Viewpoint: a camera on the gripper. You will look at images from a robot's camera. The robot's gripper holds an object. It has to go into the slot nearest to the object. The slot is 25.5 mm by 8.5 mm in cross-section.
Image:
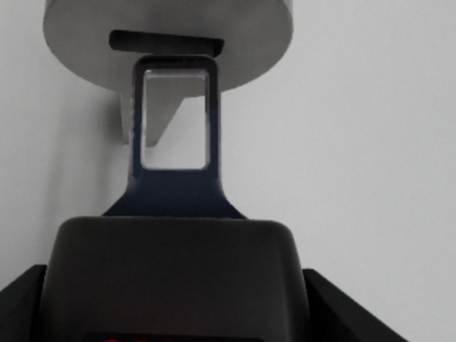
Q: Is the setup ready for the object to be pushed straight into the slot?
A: Not yet. Tilt the object's tail end 3° to the far side, pivoting on its leading end. Roll it 8° clockwise, as seen from its tail end. Move the object 3 mm left and 3 mm to the near side. Then push it straight in.
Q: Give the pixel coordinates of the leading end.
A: [176, 56]
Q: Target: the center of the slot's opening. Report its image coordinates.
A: [166, 44]
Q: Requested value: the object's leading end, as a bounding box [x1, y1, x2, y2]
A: [138, 52, 215, 60]
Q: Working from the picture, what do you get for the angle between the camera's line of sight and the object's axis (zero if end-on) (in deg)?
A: 57
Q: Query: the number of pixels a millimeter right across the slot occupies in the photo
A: 4.5
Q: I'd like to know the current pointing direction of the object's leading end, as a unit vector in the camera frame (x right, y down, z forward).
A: [0.04, -0.95, 0.31]
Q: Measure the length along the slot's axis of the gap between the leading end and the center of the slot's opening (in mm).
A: 1
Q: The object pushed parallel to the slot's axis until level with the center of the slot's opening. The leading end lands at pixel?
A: [176, 53]
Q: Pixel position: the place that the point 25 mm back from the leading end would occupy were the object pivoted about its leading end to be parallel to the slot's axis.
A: [173, 158]
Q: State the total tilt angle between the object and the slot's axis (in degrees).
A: 3
